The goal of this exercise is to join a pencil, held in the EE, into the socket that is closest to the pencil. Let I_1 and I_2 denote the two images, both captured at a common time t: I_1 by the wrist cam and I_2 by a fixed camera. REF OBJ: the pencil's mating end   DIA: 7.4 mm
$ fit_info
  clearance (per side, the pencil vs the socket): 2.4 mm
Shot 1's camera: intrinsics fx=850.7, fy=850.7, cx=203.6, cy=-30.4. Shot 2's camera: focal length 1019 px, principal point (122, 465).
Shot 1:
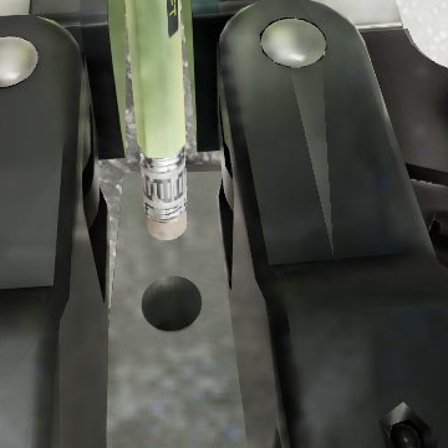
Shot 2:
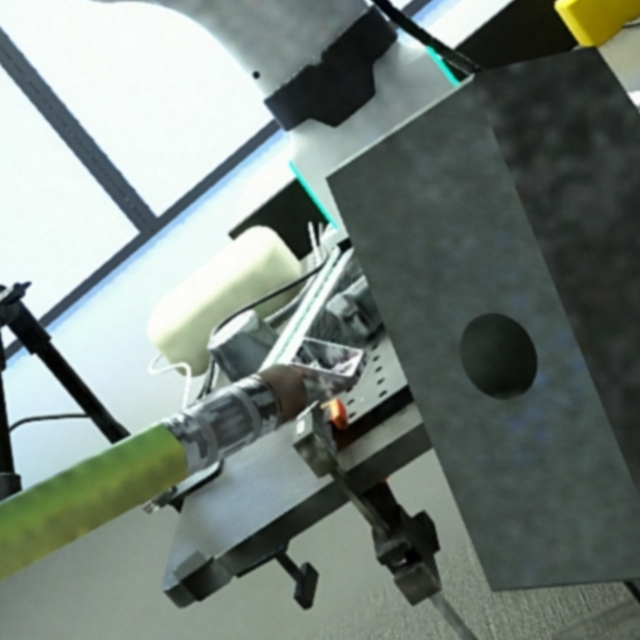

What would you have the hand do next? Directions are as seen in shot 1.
Swing the pencil's tail end 4° towards the camera, pivoting on its leading end. Move the pencil 6.8 mm away from the camera. Then guide it straight in.
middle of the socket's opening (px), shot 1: (171, 302)
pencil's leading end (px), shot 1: (166, 225)
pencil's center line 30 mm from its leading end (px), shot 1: (158, 91)
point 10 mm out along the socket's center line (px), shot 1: (169, 274)
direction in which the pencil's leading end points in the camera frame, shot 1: [0.02, 0.84, 0.54]
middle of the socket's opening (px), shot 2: (497, 356)
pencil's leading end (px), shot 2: (289, 388)
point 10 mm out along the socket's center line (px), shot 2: (449, 378)
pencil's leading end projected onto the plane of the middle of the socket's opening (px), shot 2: (473, 313)
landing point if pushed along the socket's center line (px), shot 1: (175, 334)
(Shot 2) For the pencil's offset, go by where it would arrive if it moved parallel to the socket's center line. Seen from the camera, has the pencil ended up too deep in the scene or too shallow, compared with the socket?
Too deep
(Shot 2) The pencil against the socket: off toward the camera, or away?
away
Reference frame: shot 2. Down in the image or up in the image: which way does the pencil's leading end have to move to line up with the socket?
down
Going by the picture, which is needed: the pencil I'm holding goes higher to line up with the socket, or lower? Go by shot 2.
lower
